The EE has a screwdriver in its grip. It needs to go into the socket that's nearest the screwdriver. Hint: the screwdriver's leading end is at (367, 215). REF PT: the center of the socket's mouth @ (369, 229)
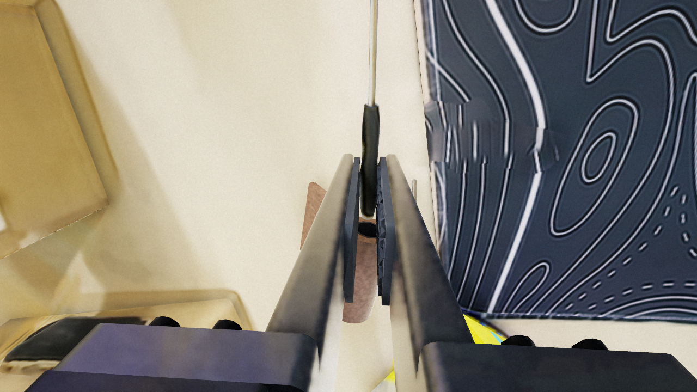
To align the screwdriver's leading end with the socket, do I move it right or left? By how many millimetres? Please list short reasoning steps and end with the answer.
Leading end at (367, 215), socket at (369, 229)
Gap along the axis ≈ 6.1 mm
Pushed straight in, it lands at (364, 228)
Its miss has a component of 4.7 px left
Scale that way ≈ 2.4 px/mm
Offset = 4.7 / 2.4 = 2.0 mm
Answer: Right, 2.0 mm

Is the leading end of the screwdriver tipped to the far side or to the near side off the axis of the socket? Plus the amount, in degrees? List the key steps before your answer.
If it were straight, the screwdriver would be seen about 62° from end-on
It's seen about 49° from end-on
Its tail end leans 62 - 49 = 13° to the near side, so its leading end points to the far side
Answer: Far side, 13°

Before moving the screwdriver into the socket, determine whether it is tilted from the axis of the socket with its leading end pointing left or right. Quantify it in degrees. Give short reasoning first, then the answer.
Leading end at (367, 215)
50 mm back along its center line: (371, 94)
If it were straight, that would be at (397, 89)
The difference has a component of 22.4 px left
At about 3.07 px/mm, that's 22.4 / 3.07 = 7.3 mm
Its tail end leans asin(7.3 / 50) = 8° that way, so its leading end points right
Answer: Right, 8°

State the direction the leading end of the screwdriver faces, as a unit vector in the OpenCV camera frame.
[0.01, 0.79, 0.61]

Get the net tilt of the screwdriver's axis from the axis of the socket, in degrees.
16°
